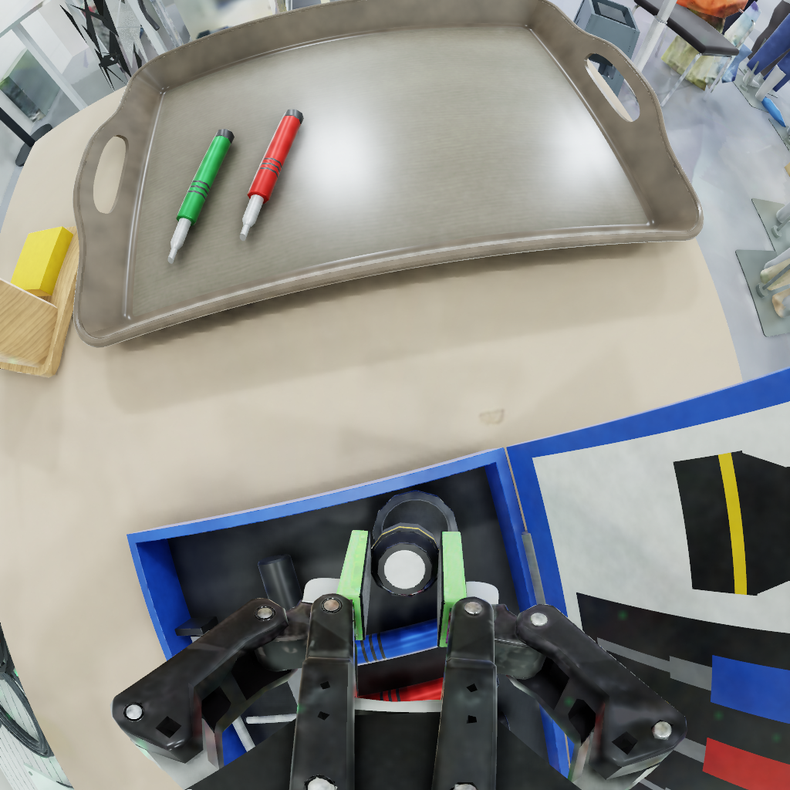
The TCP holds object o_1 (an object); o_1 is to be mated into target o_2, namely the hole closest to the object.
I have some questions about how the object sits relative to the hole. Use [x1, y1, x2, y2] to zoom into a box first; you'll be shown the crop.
[310, 450, 500, 640]
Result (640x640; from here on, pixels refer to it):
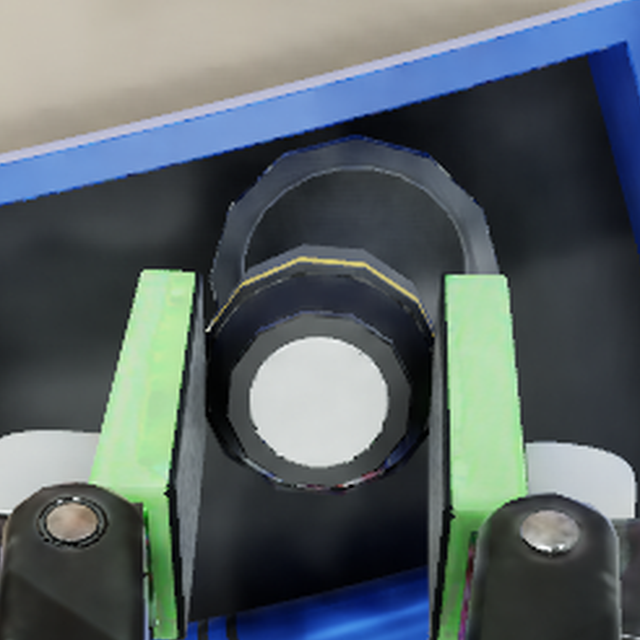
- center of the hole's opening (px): (355, 280)
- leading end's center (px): (323, 352)
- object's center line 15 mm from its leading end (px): (320, 381)
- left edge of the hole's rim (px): (237, 280)
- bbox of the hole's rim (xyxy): [238, 166, 470, 390]
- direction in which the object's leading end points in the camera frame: [0.05, 0.17, 0.98]
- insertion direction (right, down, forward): [0.03, 0.16, 0.99]

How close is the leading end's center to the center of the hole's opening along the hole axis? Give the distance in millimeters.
Can't tell exactly when looking along the axis: roughly 0 to 17 mm. A look from the side would settle it.
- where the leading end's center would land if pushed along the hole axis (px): (324, 331)
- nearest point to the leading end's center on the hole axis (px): (357, 298)

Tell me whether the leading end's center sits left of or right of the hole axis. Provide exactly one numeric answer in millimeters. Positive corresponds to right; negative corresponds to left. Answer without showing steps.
-4

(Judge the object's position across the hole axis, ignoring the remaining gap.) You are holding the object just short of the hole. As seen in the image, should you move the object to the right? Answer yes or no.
Yes

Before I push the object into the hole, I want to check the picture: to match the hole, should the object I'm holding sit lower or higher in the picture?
higher

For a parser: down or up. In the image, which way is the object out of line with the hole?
down
